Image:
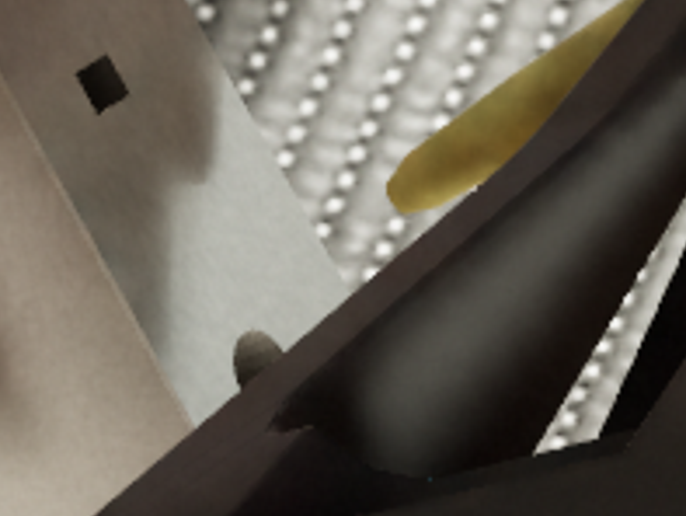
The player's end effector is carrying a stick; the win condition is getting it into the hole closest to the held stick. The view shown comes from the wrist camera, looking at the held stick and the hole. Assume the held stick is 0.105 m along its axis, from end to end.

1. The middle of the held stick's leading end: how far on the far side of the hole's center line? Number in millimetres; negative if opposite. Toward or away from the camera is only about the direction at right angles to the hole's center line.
-1
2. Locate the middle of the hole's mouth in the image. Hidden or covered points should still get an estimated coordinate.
x=262, y=371
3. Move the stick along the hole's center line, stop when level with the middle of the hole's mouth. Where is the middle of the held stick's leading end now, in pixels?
x=223, y=275
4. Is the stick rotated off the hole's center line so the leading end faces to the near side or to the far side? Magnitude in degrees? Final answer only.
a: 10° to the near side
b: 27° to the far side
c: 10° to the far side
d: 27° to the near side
a
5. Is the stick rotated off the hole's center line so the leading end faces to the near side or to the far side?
near side
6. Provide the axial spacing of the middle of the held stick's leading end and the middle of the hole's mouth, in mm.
24
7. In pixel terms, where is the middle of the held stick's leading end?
x=397, y=197
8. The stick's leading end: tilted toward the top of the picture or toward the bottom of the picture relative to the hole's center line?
down
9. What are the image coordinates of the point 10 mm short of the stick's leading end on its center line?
x=482, y=141
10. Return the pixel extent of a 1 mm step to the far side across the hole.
8.6
